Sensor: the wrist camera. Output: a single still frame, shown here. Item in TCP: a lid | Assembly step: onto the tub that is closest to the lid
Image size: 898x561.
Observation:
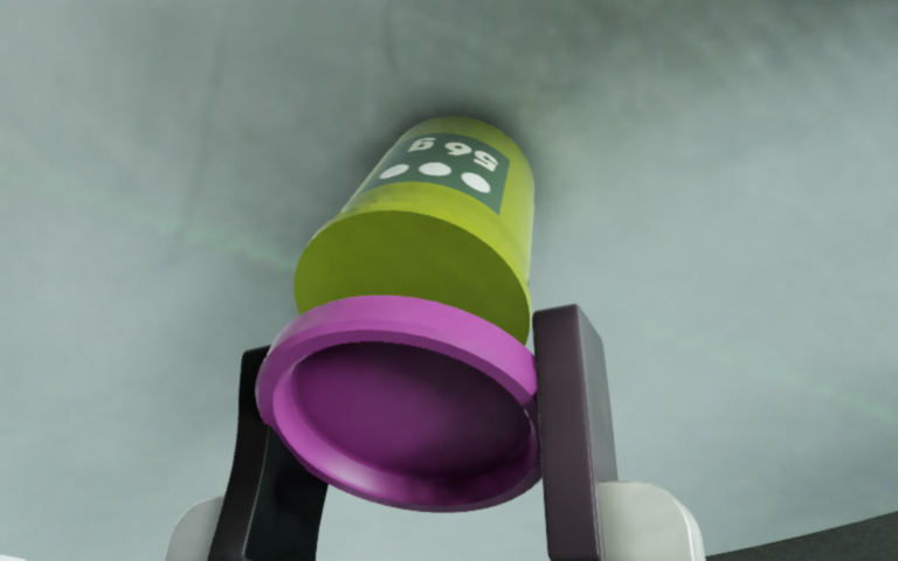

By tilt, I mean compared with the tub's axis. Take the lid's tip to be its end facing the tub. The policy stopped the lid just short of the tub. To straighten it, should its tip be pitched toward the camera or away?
Its tip should be pitched away from the camera.
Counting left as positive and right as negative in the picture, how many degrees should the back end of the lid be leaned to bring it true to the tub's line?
2°
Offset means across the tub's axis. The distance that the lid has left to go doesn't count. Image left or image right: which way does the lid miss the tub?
Image right
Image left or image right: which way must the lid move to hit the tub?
Image left
